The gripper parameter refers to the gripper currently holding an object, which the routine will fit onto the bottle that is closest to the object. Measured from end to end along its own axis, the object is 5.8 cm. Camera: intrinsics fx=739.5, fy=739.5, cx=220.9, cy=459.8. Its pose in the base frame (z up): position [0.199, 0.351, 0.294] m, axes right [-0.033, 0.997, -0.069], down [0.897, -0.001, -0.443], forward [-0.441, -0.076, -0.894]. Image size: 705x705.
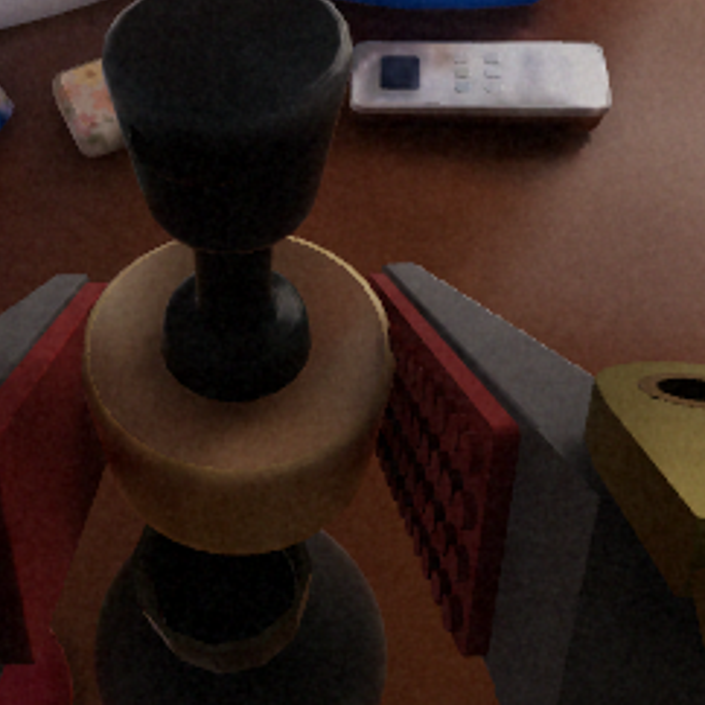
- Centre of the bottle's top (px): (220, 562)
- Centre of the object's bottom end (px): (238, 436)
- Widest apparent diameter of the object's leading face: 261 px
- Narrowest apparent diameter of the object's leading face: 224 px
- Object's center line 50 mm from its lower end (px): (229, 130)
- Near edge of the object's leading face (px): (259, 558)
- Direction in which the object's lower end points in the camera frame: [0.04, 0.48, 0.87]
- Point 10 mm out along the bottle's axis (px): (216, 543)
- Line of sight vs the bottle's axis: 19°
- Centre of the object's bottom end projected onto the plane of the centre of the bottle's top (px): (247, 519)
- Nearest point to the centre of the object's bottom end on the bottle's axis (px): (204, 489)

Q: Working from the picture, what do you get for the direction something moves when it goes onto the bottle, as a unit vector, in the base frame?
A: [0.00, 0.00, -1.00]

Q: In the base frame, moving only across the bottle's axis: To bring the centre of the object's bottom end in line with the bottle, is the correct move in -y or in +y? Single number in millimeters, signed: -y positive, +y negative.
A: 5

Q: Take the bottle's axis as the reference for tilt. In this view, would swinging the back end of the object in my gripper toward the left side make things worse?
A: No

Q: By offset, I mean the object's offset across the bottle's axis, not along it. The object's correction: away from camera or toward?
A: Toward the camera.

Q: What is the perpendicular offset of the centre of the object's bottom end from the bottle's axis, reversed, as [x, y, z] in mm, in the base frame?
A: [8.3, -4.6, 0.0]

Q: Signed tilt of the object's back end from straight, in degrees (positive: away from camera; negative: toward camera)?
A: +2°

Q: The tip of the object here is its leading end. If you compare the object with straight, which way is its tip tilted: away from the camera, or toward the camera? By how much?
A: Toward the camera, 2 degrees

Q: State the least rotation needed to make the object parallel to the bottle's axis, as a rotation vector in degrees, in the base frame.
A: [2, 3, 0]

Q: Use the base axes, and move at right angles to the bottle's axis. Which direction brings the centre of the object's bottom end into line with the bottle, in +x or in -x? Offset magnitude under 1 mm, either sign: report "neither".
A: +x
